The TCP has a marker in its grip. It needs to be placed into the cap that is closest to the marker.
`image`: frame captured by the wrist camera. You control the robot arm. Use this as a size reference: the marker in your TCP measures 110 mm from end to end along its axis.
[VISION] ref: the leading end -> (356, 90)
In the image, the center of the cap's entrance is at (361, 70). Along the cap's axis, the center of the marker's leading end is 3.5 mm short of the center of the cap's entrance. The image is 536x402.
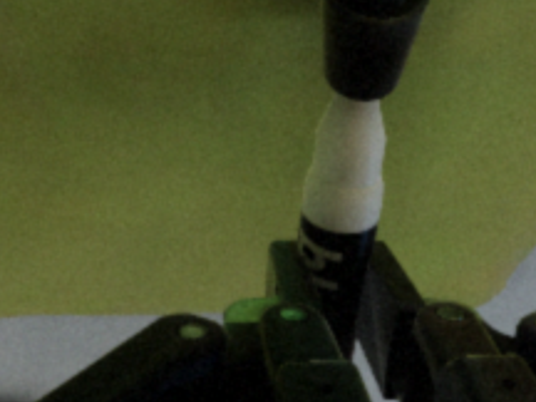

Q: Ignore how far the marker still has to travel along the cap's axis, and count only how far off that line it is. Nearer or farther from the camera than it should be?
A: nearer

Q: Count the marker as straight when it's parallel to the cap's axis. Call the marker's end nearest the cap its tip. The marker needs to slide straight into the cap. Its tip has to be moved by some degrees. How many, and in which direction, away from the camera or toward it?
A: 28 degrees, toward the camera.

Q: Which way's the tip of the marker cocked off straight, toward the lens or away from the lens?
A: Away

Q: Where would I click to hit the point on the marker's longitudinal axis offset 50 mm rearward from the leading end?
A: (328, 285)

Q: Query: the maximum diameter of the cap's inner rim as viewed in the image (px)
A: 75 px

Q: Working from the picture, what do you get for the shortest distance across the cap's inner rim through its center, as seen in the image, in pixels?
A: 56 px

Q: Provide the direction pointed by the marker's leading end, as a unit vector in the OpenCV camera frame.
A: [0.03, -0.81, -0.59]

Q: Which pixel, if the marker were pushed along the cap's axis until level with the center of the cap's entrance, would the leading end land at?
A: (358, 79)

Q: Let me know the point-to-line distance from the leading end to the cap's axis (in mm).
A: 2 mm
